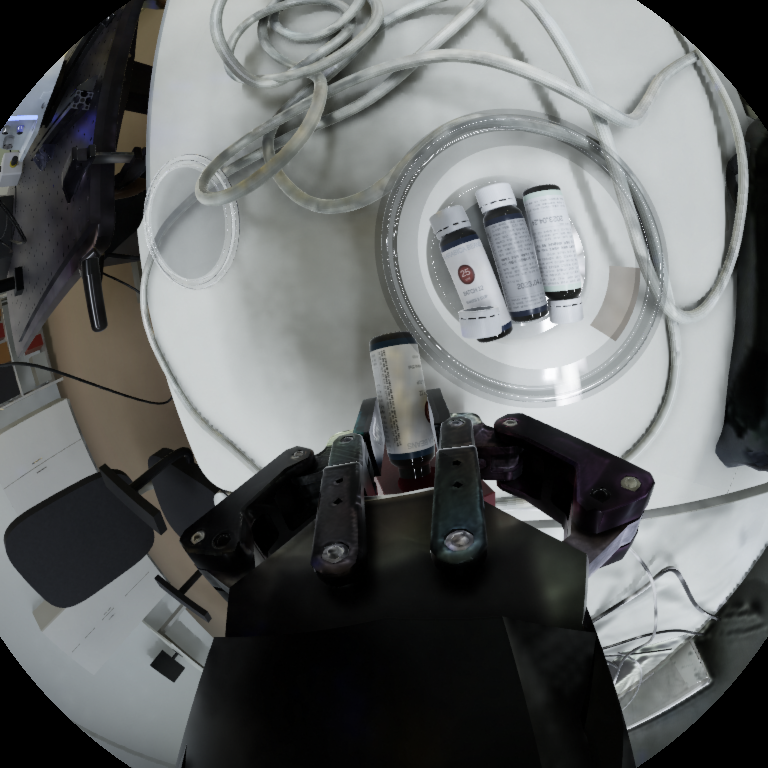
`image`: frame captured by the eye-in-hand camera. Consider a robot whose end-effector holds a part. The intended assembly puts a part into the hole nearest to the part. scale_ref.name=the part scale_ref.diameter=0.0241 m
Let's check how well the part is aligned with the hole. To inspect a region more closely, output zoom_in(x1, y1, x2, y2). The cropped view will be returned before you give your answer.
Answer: zoom_in(300, 320, 540, 560)
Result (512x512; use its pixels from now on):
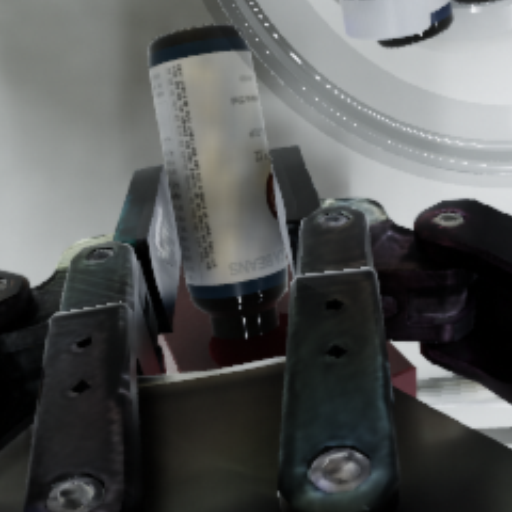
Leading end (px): [245, 328]
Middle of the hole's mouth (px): [259, 340]
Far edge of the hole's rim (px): [253, 313]
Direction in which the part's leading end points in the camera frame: [0.17, 0.98, -0.03]
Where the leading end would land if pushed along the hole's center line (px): [248, 343]
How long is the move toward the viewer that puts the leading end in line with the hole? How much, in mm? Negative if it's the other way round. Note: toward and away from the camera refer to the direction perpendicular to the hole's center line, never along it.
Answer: 0
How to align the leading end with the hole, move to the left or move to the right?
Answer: Right
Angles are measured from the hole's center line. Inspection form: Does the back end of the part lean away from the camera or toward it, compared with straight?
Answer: The back end leans 19.5° away from the camera.
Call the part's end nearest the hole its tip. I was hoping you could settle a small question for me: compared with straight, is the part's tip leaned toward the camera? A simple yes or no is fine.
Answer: Yes
